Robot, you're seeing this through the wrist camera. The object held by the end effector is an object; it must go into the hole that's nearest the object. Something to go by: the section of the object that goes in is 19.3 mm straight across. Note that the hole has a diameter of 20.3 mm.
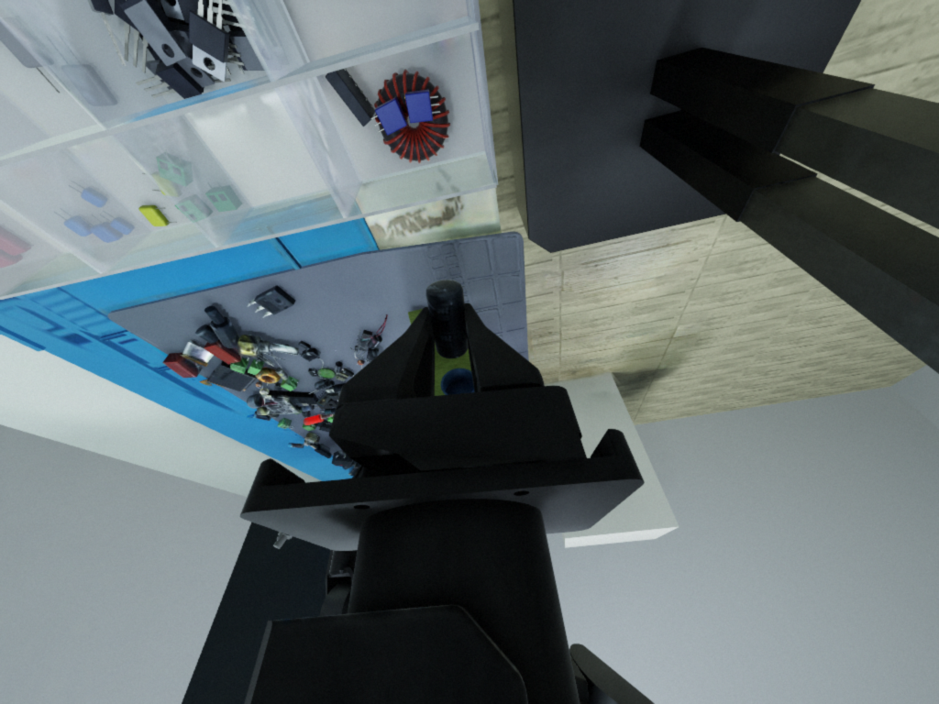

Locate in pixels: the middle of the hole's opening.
(459, 383)
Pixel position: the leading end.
(452, 349)
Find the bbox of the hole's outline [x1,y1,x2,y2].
[442, 369, 475, 397]
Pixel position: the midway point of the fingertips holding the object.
(448, 314)
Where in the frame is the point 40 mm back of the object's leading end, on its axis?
(443, 288)
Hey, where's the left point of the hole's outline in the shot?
(442, 385)
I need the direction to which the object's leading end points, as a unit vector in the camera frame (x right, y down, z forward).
[0.08, 0.76, 0.64]
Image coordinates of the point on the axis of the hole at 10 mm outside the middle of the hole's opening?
(457, 373)
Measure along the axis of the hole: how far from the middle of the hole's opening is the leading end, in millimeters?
20.3 mm
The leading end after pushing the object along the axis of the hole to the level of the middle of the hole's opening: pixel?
(456, 369)
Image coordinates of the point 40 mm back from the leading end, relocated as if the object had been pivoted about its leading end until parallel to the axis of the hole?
(444, 296)
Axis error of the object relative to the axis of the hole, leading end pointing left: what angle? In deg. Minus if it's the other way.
0
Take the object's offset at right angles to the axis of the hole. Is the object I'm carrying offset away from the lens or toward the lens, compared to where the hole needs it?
It's offset away from the lens.
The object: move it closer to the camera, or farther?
Closer
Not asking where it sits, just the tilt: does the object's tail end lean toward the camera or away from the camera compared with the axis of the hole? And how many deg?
Away, 11°
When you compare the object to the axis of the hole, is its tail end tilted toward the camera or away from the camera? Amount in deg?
Away, 11°
